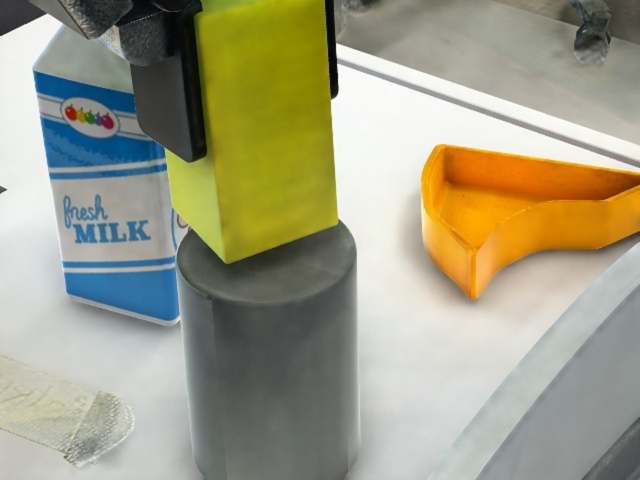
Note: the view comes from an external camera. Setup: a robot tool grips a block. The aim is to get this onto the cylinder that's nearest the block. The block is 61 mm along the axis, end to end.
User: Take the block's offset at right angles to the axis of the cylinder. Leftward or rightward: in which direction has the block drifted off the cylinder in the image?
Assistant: Leftward
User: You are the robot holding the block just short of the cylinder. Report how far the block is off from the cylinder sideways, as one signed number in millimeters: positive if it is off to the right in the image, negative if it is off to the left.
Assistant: -2 mm
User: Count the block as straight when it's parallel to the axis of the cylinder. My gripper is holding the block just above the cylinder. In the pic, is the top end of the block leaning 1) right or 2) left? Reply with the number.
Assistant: 2
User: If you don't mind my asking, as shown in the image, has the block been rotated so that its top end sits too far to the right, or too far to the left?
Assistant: Its top end sits 2° too far to the left.
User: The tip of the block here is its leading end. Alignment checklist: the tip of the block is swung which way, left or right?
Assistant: right
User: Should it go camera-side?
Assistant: Yes.
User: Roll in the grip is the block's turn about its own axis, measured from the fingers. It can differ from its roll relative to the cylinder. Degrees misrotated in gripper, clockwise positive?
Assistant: +10°
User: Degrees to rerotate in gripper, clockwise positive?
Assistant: -10°
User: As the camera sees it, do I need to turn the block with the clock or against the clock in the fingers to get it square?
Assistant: against
